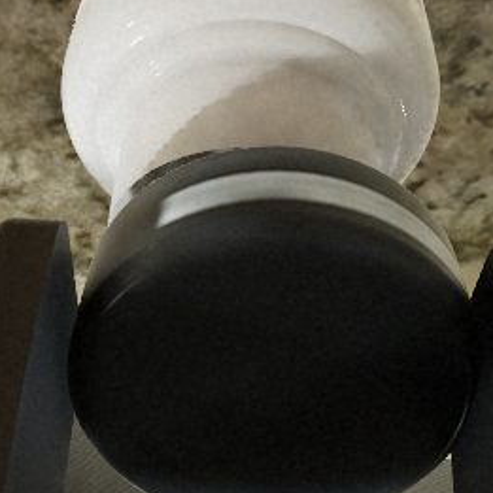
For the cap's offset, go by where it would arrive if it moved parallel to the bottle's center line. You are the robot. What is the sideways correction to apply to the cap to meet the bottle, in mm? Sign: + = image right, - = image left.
-3 mm
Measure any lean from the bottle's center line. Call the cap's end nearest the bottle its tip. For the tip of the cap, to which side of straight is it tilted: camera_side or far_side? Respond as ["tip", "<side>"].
["tip", "far_side"]
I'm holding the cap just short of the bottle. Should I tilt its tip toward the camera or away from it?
Toward the camera.
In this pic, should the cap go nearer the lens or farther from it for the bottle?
Nearer
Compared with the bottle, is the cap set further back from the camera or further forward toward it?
Further back
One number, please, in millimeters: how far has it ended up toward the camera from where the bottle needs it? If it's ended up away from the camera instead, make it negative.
-1 mm
